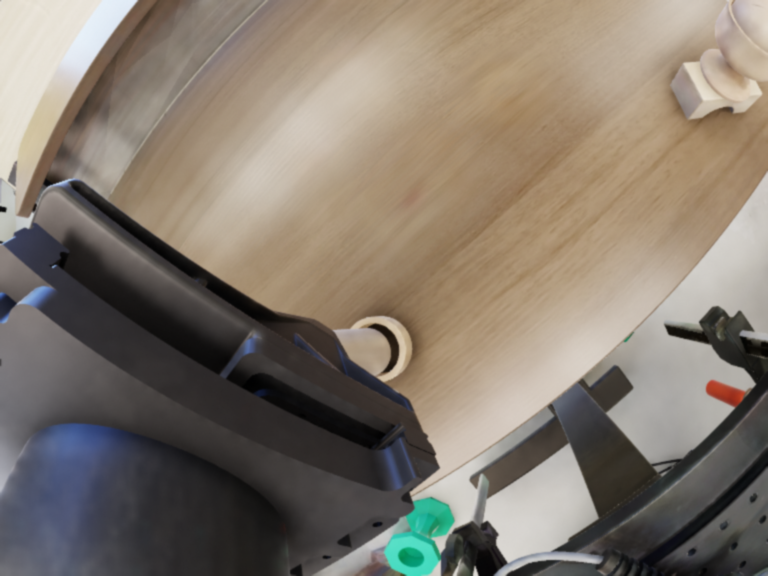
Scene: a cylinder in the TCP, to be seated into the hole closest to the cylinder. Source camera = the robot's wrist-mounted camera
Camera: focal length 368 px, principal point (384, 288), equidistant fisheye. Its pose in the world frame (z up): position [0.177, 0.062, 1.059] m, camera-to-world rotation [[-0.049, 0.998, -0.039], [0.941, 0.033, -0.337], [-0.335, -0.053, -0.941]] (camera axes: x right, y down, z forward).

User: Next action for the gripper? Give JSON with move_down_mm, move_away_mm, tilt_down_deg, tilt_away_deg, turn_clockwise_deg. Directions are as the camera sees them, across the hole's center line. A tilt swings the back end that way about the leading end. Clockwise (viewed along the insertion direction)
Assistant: {"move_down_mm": -0.3, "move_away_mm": -3.5, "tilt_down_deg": 1, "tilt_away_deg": 1, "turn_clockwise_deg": 0}
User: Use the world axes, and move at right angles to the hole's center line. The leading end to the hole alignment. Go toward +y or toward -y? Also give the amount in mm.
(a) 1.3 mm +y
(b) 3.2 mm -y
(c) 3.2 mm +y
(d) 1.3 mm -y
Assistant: c
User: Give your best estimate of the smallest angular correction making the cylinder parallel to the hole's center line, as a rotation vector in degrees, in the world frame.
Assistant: [0, 1, 0]
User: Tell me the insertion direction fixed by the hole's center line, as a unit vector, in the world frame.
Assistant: [0.00, 0.00, -1.00]
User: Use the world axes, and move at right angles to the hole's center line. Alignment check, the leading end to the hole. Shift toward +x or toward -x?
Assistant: -x
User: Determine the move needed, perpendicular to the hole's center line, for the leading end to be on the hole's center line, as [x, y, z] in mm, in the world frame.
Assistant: [-1.5, 3.2, 0.0]
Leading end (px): (368, 352)
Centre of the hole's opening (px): (373, 350)
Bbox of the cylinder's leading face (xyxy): [346, 328, 391, 375]
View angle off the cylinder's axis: 22°
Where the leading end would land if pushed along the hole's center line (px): (368, 352)
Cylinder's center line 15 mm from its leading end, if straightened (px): (358, 355)
